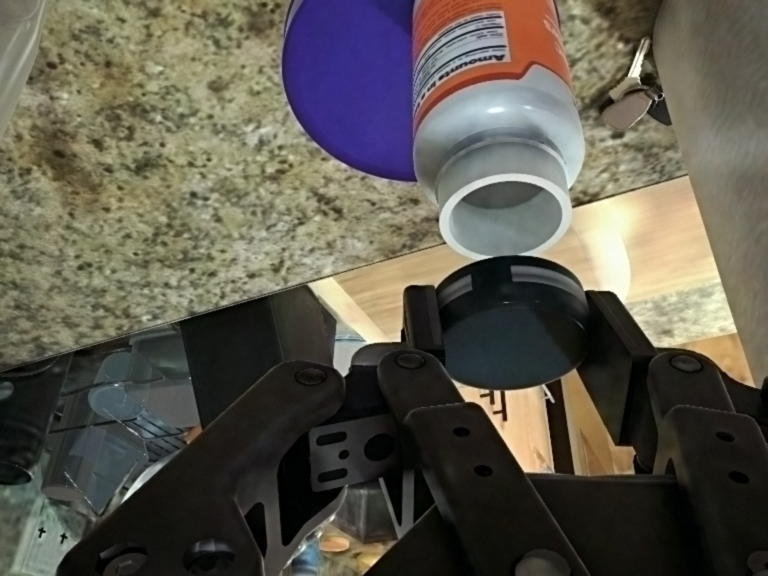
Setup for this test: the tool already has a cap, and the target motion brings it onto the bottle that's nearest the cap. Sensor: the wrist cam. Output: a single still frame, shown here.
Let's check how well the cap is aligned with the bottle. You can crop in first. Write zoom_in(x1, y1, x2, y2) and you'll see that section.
zoom_in(320, 100, 620, 400)
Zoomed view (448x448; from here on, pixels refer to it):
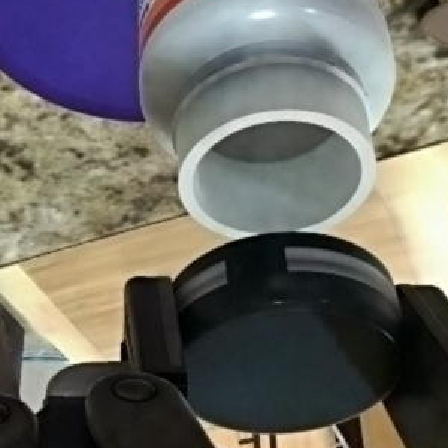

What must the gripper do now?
Tilt the cap's tail end 2 degrees away from the camera, pivoting on its leading end. Move the cap 2 mm right. Then guide it straight on.

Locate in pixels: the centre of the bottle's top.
(276, 181)

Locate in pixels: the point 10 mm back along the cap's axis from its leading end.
(283, 355)

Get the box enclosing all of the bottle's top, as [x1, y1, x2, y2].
[177, 109, 377, 242]

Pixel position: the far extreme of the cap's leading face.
(283, 370)

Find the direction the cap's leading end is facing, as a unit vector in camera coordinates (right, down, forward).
[0.01, -0.78, 0.63]

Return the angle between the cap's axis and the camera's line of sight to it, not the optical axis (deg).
53

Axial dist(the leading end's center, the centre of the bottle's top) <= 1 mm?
no

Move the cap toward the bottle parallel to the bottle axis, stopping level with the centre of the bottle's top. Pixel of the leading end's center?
(264, 181)
